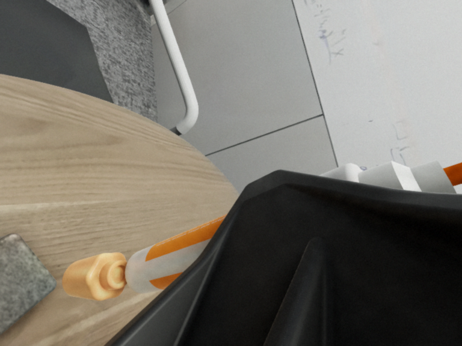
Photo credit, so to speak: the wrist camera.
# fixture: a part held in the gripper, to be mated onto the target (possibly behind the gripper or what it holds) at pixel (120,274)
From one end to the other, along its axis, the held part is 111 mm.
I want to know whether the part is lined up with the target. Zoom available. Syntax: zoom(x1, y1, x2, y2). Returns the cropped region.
zoom(60, 166, 240, 346)
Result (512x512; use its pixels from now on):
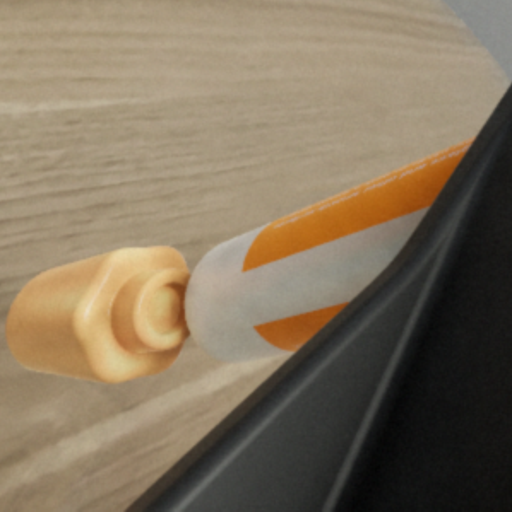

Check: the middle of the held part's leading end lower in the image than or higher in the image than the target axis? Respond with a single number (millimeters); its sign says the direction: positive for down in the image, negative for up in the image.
-0.5

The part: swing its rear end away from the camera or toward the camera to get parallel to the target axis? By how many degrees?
away, 12°

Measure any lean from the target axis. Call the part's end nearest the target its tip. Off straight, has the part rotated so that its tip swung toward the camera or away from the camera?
Away from the camera

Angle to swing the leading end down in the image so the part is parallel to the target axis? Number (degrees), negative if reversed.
-6

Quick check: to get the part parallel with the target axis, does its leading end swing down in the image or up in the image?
up

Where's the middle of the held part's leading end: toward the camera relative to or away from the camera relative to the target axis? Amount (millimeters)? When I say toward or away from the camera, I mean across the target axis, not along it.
away, 8.6 mm
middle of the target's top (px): (171, 308)
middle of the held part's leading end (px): (241, 298)
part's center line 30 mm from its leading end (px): (361, 262)
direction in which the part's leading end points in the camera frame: [-0.71, 0.39, 0.58]
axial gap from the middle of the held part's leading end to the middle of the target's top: 4.4 mm
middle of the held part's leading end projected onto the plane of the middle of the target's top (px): (222, 300)
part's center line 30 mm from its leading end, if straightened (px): (399, 285)
